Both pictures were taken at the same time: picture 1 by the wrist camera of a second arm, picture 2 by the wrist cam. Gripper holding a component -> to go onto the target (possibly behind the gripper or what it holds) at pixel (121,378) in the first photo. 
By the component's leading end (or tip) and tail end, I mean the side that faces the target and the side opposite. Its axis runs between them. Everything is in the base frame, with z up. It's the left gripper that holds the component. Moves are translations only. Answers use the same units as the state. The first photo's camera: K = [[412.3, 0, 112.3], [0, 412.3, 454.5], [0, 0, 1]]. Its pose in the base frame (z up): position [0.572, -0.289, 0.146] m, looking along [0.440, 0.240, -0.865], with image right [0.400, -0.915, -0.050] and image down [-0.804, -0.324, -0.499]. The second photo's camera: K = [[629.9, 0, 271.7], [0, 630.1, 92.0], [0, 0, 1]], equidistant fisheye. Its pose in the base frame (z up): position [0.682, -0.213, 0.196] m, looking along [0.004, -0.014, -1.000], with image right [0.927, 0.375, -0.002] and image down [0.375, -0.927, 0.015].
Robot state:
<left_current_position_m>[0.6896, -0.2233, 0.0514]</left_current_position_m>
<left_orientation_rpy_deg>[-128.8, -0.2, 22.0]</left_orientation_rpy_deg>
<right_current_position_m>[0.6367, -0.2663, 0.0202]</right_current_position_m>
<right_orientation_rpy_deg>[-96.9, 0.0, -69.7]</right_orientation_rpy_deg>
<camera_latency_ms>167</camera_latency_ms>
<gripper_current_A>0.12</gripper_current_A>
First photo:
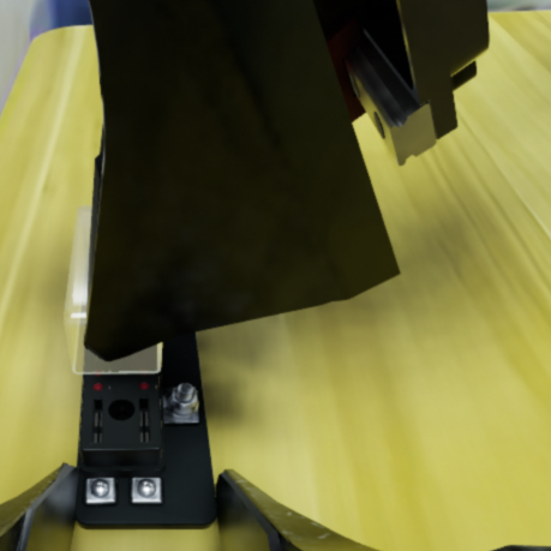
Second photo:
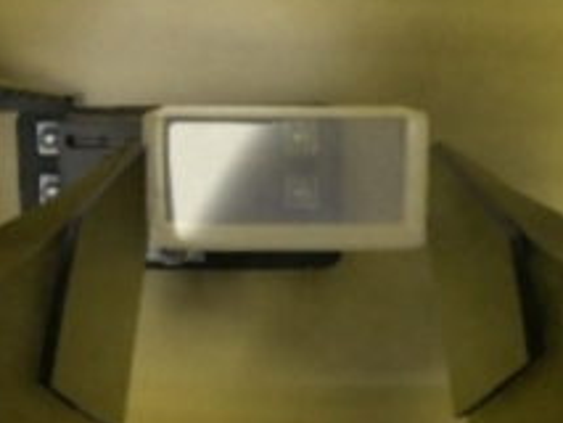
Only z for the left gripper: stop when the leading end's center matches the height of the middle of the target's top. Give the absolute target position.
[0.6896, -0.2233, 0.0483]
